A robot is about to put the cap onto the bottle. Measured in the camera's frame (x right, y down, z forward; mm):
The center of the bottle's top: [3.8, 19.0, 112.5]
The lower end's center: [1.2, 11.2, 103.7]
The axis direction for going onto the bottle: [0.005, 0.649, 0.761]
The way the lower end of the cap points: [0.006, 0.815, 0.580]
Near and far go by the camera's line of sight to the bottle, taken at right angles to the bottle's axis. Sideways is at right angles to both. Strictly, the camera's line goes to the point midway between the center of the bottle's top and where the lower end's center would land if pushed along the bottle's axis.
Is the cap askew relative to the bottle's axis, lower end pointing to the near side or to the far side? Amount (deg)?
near side, 14.1°

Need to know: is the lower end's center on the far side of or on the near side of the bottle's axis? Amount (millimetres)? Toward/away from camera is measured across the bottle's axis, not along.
far side, 0.1 mm

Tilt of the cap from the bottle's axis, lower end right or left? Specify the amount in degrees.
right, 0.5°

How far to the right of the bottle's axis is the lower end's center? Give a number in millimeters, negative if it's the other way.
-2.5
